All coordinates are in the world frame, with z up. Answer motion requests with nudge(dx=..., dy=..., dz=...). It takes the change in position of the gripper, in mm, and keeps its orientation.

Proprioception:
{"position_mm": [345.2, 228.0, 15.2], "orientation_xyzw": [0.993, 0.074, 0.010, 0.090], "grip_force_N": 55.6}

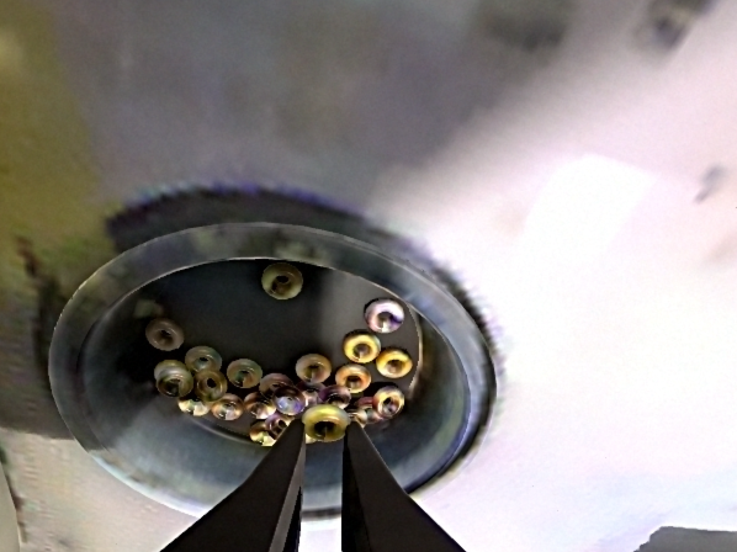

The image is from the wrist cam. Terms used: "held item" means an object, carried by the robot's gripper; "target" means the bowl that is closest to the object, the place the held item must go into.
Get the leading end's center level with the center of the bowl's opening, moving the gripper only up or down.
nudge(dx=0.0, dy=0.0, dz=-11.7)
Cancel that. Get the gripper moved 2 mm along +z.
nudge(dx=0.0, dy=0.0, dz=2.0)
